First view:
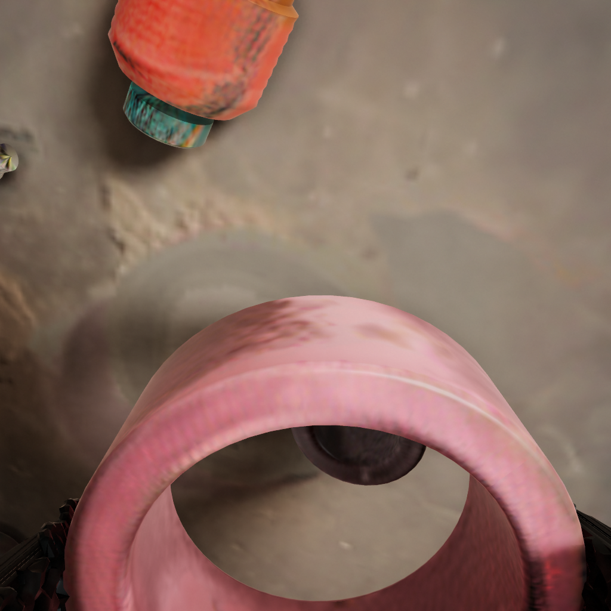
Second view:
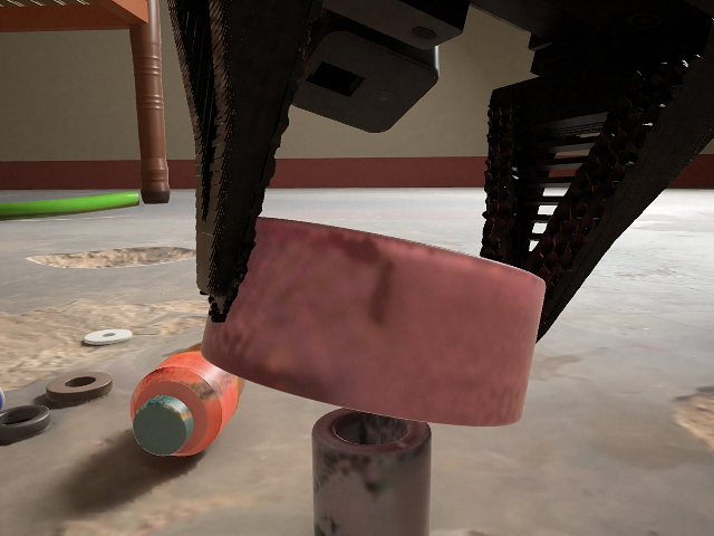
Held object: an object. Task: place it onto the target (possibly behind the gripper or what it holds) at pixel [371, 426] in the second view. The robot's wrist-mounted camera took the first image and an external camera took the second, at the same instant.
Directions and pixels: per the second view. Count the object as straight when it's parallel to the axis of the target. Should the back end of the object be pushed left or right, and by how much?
Left, 12°

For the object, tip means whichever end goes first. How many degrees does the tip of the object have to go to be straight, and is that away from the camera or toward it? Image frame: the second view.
12°, away from the camera

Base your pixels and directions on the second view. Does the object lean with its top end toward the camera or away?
away

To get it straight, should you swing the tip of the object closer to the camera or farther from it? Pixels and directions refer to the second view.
farther

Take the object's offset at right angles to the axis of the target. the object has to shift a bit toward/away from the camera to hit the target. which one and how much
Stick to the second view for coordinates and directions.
away, 4 mm

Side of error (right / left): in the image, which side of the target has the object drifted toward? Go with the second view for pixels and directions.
Left

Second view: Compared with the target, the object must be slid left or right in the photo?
Right
